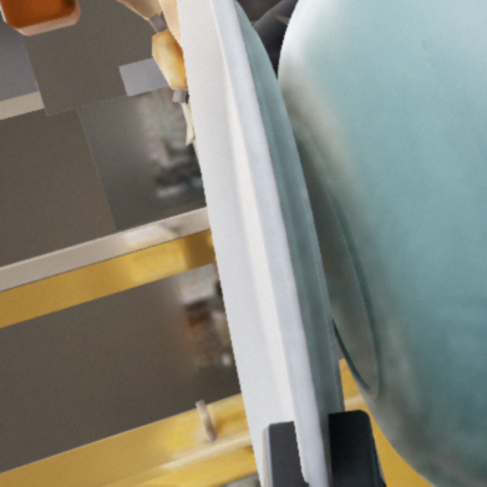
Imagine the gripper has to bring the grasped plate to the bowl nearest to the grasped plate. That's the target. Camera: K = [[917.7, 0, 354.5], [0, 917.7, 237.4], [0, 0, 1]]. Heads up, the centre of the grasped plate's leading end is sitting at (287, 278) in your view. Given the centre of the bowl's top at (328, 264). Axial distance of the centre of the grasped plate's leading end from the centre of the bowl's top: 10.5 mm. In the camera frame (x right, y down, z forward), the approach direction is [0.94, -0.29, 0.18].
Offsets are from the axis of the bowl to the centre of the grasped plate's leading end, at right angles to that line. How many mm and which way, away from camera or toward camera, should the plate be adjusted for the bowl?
4.1 mm toward the camera.
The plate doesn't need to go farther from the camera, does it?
No, it doesn't.
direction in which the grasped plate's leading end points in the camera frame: [0.97, -0.18, 0.19]
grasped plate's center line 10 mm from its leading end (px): (248, 285)
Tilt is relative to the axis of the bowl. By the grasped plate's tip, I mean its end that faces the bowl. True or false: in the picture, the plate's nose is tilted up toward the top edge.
False
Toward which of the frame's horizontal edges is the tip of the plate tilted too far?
Toward the bottom edge
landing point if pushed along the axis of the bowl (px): (326, 266)
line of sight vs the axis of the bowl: 81.5°
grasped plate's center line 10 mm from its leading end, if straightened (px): (249, 290)
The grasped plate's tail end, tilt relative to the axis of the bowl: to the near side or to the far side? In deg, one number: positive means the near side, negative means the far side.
0.6
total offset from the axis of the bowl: 4.1 mm
